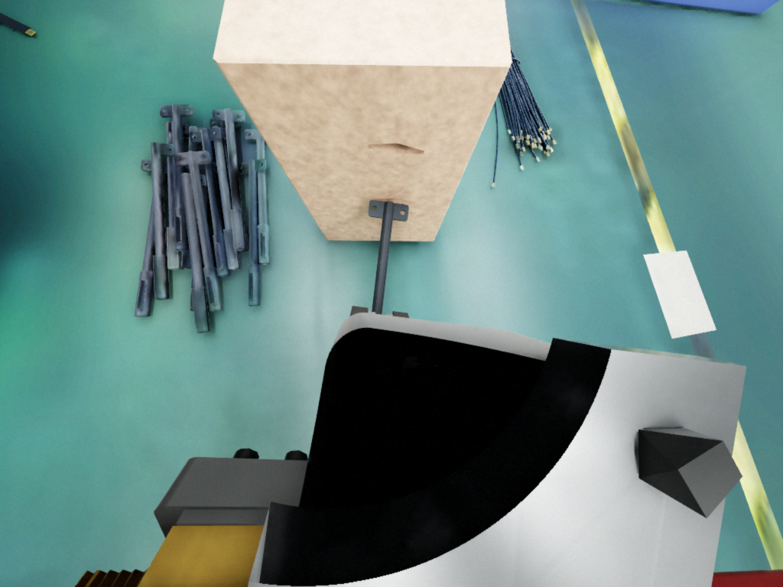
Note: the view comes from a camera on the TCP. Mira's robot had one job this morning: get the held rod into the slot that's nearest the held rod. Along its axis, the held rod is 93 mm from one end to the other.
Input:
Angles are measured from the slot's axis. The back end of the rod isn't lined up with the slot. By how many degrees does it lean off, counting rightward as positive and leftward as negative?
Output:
-6°
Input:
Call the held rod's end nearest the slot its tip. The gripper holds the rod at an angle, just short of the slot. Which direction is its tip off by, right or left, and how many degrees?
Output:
Right, 6 degrees
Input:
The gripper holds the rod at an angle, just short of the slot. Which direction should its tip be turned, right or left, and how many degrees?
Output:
Left, 6 degrees
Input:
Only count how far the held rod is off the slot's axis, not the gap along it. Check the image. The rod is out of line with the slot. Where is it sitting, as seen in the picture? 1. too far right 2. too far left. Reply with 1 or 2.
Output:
2
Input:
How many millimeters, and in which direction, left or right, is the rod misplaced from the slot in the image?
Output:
2.3 mm, left
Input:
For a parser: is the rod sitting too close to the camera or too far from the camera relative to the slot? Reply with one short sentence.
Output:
It is too close to the camera.
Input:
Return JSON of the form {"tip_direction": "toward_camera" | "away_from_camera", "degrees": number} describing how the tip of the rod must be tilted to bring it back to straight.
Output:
{"tip_direction": "away_from_camera", "degrees": 11}
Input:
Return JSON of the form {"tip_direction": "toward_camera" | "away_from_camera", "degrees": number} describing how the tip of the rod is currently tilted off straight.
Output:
{"tip_direction": "toward_camera", "degrees": 11}
